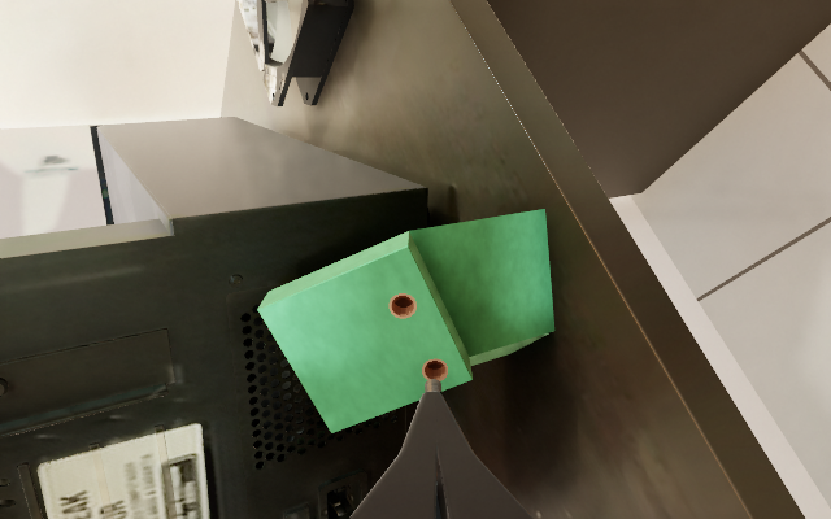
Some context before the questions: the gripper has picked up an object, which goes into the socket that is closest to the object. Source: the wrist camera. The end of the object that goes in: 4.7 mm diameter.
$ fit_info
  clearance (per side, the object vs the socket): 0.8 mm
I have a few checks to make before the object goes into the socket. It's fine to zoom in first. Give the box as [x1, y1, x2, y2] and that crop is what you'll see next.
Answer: [380, 310, 510, 440]
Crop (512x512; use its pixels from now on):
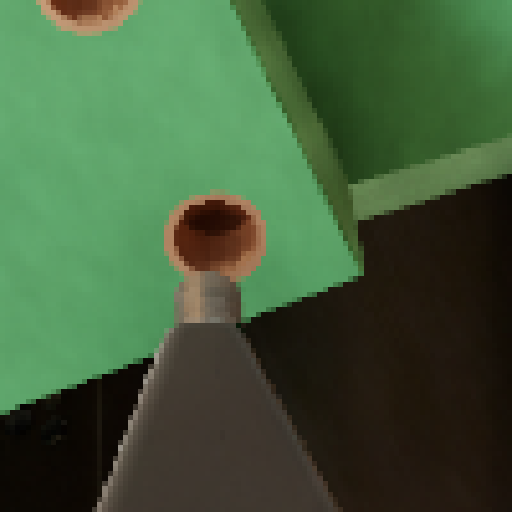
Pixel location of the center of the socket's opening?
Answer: (216, 238)
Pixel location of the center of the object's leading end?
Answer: (207, 291)
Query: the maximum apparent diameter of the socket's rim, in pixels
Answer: 86
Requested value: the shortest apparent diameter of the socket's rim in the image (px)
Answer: 74
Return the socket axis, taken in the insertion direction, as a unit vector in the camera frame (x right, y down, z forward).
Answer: [0.01, -0.34, 0.94]
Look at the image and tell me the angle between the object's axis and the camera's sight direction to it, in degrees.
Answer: 41.2
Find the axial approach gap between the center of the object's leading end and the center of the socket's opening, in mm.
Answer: 10.8
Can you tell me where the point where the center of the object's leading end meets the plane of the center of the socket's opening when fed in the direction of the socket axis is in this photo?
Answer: (204, 213)
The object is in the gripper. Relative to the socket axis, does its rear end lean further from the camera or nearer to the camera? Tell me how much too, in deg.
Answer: Unclear from this view: somewhere between 1.0° nearer and 35.0° further. I'd look again from closer, or from another side.
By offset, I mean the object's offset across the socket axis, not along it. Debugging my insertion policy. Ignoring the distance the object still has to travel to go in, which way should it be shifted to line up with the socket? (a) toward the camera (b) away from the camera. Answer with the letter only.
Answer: b
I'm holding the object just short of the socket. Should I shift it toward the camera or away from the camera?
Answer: I should shift it away from the camera.
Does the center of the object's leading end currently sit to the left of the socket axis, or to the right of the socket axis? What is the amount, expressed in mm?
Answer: 0.8 mm left
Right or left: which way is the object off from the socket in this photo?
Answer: It's off to the left.
